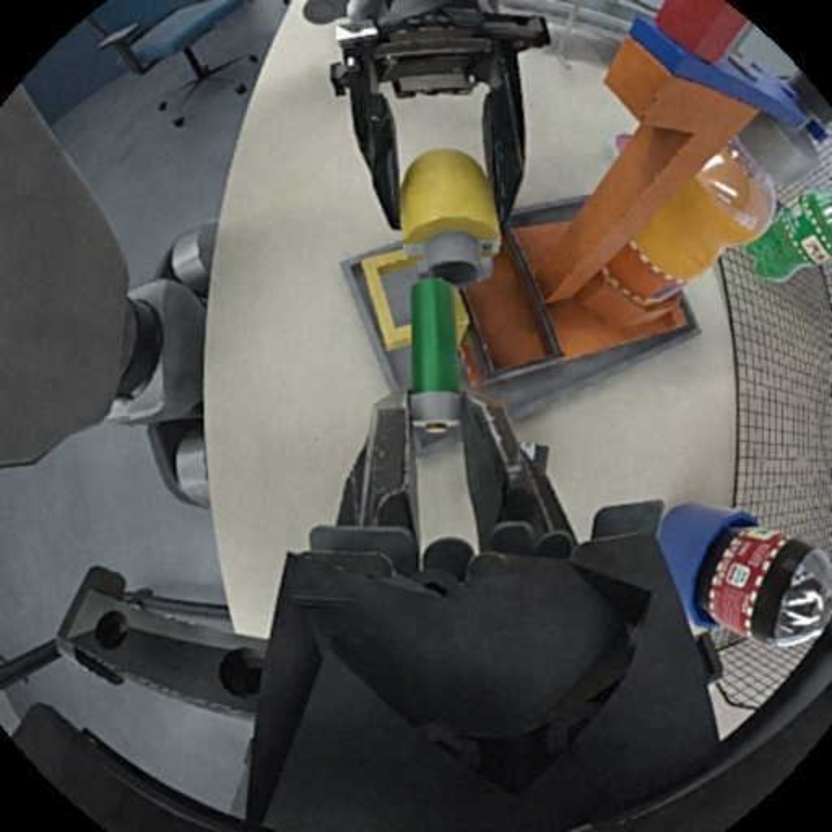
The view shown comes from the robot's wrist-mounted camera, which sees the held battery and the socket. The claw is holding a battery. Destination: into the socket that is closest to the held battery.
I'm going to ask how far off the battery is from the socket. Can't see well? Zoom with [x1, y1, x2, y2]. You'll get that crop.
[290, 150, 570, 430]
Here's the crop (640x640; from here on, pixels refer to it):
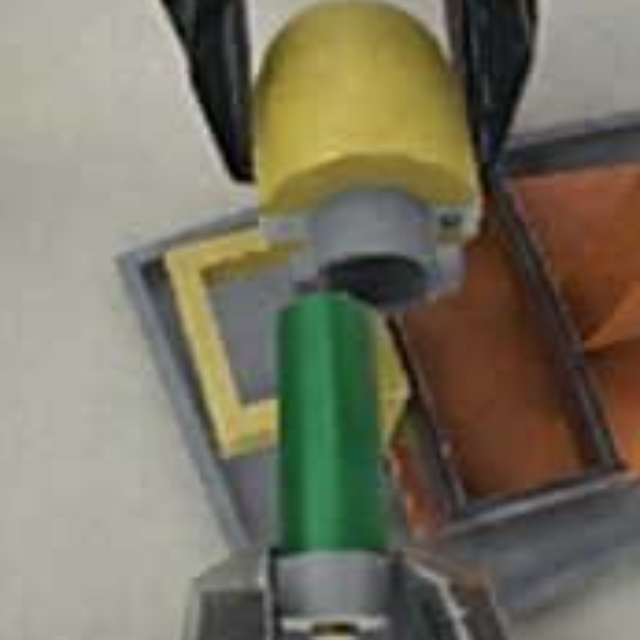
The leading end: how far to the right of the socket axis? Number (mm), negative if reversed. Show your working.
Leading end at [325, 316], socket at [376, 286]
Gap along the axis ≈ 6.5 mm
Pushed straight in, it lands at [322, 278]
Its miss has a component of 52.8 px to the left
Scale that way ≈ 6.8 px/mm
Offset = 52.8 / 6.8 = 7.8 mm
Answer: -7.8
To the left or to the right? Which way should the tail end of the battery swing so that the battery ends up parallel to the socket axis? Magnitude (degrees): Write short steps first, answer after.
Leading end at [325, 316]
30 mm back along its center line: [331, 518]
If it were straight, that would be at [336, 517]
The difference has a component of 4.9 px to the left
At about 7.63 px/mm, that's 4.9 / 7.63 = 0.6 mm
Its tail end leans asin(0.6 / 30) = 1° that way, so its leading end points to the right
Answer: right, 1 degree
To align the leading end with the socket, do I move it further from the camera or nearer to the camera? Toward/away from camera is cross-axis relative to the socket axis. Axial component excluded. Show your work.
Leading end at [325, 316], socket at [376, 286]
Gap along the axis ≈ 6.5 mm
Pushed straight in, it lands at [322, 278]
Its miss has a component of 11.4 px nearer to the camera
Scale that way ≈ 3.51 px/mm
Offset = 11.4 / 3.51 = 3.2 mm
Answer: further
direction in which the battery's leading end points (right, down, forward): [-0.02, -0.99, 0.14]
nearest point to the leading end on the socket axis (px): [379, 323]
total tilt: 2 degrees
